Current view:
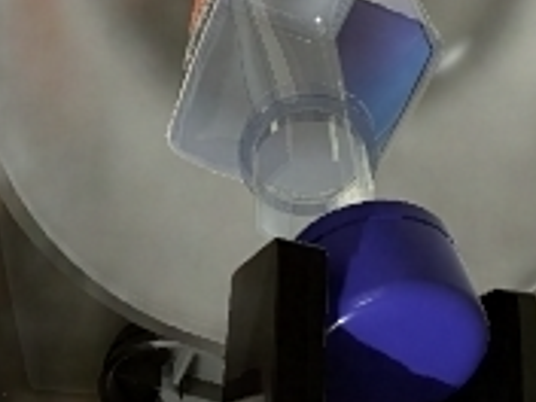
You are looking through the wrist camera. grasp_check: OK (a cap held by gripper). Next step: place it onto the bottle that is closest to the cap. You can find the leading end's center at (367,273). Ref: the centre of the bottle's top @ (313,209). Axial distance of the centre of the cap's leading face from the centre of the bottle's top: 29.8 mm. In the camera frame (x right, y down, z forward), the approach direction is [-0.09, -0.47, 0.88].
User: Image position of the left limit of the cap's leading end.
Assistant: (277,291)
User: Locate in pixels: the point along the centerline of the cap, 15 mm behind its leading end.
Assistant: (388,334)
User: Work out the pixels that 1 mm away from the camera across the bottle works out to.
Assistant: 3.9
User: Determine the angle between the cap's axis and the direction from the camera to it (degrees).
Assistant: 44
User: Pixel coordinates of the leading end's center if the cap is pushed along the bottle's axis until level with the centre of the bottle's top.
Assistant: (351,178)
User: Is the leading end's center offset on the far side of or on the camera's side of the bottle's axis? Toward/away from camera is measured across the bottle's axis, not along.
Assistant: camera's side
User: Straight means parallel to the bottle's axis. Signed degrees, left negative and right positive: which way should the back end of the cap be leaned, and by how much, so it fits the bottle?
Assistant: -6°
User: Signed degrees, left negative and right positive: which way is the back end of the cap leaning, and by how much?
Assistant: +6°
